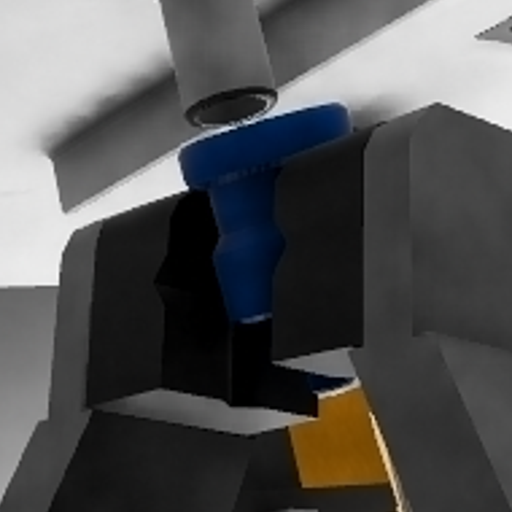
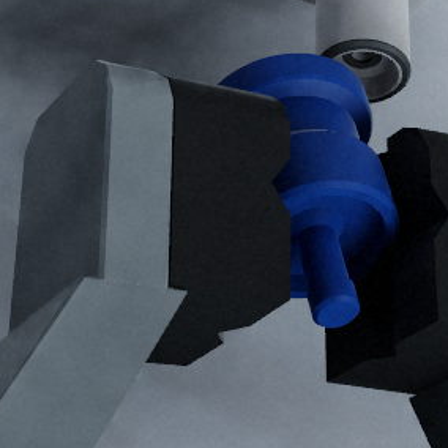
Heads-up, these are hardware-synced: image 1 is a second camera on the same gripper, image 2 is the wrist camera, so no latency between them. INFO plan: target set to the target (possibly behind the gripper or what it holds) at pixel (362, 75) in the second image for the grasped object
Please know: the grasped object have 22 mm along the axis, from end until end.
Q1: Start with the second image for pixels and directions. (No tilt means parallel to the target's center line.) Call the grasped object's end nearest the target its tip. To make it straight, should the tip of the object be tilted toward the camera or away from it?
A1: The tip should be tilted 7° toward the camera.
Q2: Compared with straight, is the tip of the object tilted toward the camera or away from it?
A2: The tip is tilted 7° away from the camera.
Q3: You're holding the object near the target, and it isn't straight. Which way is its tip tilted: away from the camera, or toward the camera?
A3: away
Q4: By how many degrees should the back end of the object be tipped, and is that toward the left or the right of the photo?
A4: 12°, toward the left.
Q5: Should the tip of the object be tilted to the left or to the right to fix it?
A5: The tip should be tilted to the right.
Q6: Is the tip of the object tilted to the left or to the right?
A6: The tip is tilted to the left.
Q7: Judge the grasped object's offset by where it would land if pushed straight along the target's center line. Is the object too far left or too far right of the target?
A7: left
